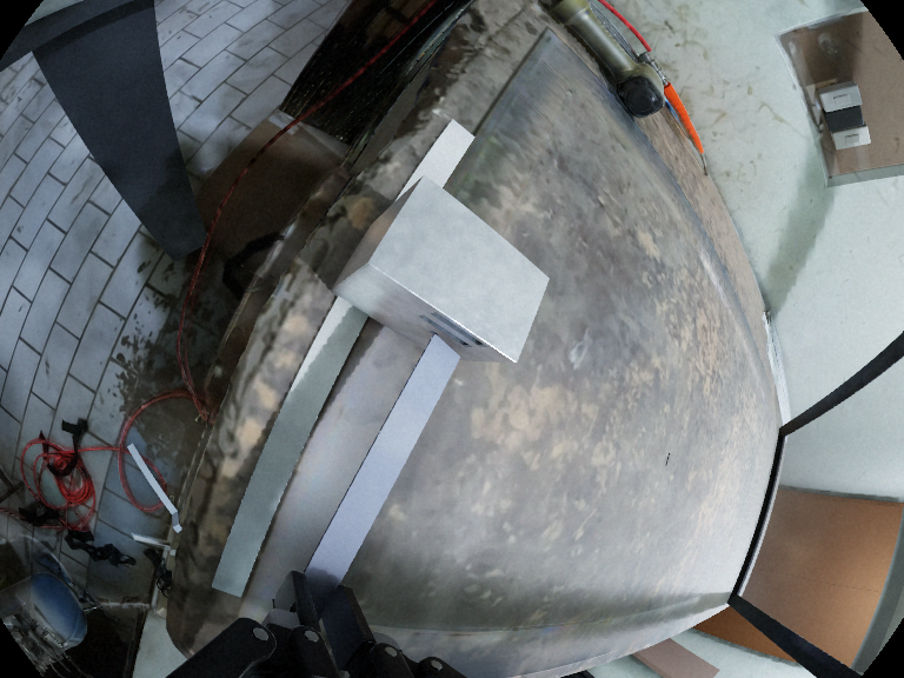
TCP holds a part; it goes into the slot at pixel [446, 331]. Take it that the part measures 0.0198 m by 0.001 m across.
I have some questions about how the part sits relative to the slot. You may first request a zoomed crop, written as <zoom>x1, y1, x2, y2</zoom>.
<zoom>320, 290, 530, 500</zoom>
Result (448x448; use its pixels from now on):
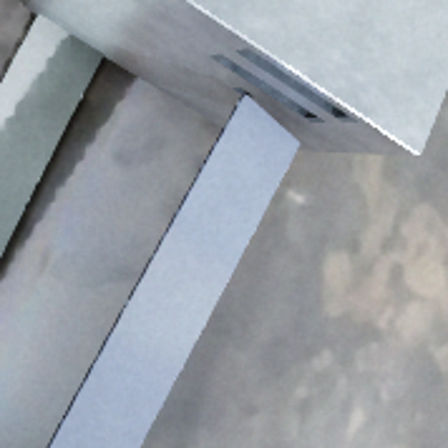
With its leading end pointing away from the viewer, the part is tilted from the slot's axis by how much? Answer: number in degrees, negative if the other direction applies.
5
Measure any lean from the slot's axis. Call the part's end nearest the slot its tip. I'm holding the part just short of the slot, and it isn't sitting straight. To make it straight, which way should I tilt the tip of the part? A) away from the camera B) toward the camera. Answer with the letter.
B
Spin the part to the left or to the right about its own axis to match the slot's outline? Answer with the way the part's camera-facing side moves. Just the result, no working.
left
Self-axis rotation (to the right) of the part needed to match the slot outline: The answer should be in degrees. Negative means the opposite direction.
-12
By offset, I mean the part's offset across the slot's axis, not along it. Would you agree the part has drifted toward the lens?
No
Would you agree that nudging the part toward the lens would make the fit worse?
No
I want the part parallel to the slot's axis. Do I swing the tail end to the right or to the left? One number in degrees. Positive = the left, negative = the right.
-3
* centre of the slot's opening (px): [269, 90]
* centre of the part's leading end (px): [272, 119]
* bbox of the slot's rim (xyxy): [218, 59, 318, 117]
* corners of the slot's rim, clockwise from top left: [218, 61], [229, 59], [318, 117], [305, 117]
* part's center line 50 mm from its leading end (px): [161, 323]
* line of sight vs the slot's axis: 74 degrees
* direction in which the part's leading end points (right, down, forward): [0.44, -0.82, 0.35]
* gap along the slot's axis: 2.7 mm
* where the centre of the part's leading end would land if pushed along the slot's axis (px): [277, 108]
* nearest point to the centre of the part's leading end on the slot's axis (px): [263, 101]
